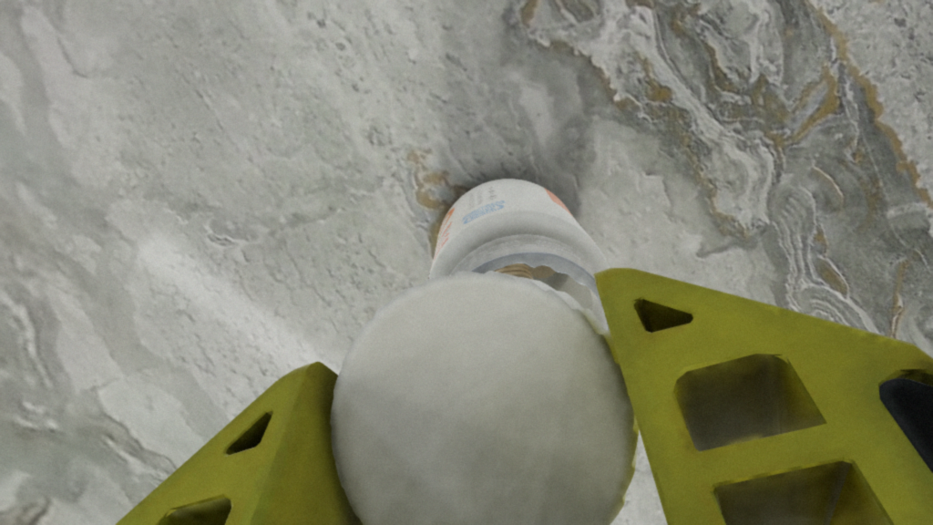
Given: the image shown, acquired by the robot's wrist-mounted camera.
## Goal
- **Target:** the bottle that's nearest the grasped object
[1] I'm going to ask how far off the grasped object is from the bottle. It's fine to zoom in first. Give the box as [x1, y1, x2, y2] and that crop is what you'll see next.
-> [250, 45, 730, 525]
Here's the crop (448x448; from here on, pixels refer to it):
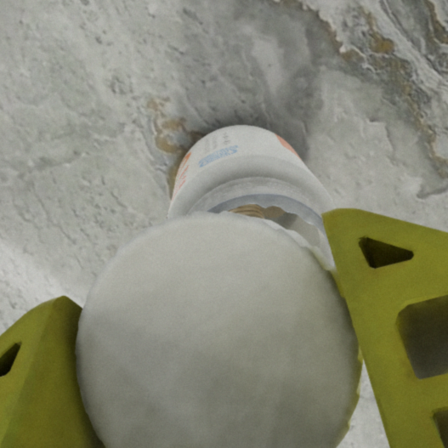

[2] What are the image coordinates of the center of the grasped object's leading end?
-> (231, 343)

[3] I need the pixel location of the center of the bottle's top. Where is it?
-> (260, 275)

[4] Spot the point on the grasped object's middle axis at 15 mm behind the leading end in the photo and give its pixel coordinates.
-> (208, 358)

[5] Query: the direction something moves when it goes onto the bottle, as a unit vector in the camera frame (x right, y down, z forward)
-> [0.01, -0.26, 0.97]

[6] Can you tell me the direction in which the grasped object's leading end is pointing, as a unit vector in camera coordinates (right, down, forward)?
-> [0.26, 0.08, 0.96]

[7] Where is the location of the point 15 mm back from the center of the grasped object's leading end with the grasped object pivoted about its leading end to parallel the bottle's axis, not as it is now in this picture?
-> (235, 394)

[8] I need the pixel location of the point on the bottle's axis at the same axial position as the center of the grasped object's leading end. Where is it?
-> (275, 346)

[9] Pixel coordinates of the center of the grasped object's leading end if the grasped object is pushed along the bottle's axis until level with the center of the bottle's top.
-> (225, 273)

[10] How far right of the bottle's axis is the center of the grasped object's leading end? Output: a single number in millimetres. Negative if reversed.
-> -7

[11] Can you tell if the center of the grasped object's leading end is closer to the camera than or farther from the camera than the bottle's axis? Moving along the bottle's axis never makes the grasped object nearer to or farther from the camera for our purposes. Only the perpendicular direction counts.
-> Closer

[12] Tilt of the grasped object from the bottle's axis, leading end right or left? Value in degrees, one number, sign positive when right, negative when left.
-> 11

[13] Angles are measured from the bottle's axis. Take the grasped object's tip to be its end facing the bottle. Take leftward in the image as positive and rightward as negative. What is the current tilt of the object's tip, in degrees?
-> -11°

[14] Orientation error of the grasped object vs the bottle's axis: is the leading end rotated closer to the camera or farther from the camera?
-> Farther

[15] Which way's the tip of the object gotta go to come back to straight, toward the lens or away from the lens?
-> Toward
